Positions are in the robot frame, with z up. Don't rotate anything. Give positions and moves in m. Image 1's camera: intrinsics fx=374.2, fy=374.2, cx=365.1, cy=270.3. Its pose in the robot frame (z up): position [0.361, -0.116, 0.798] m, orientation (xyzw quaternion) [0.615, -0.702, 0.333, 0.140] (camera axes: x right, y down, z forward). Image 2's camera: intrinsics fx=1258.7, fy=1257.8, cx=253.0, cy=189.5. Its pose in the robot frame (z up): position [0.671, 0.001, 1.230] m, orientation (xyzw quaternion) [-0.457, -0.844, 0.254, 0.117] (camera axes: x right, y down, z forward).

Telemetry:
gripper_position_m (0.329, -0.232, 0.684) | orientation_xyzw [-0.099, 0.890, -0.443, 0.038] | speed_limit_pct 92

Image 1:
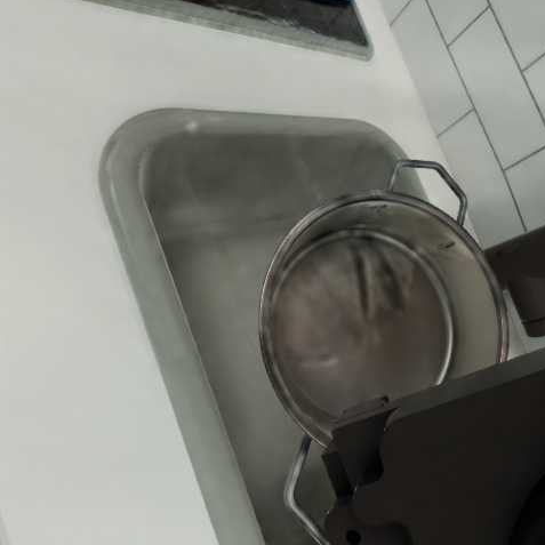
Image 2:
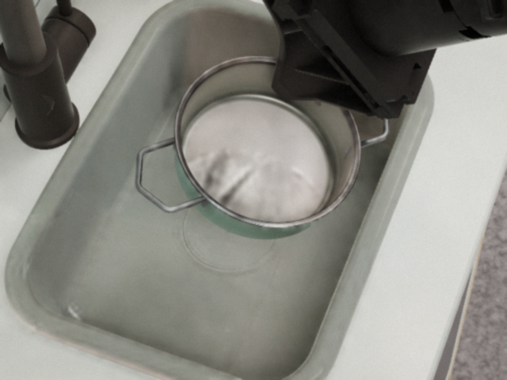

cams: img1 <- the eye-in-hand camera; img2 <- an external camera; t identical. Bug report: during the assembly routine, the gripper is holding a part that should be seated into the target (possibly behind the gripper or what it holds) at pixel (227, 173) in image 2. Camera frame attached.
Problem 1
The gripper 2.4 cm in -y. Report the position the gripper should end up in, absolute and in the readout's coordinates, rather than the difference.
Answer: (0.329, -0.256, 0.684)
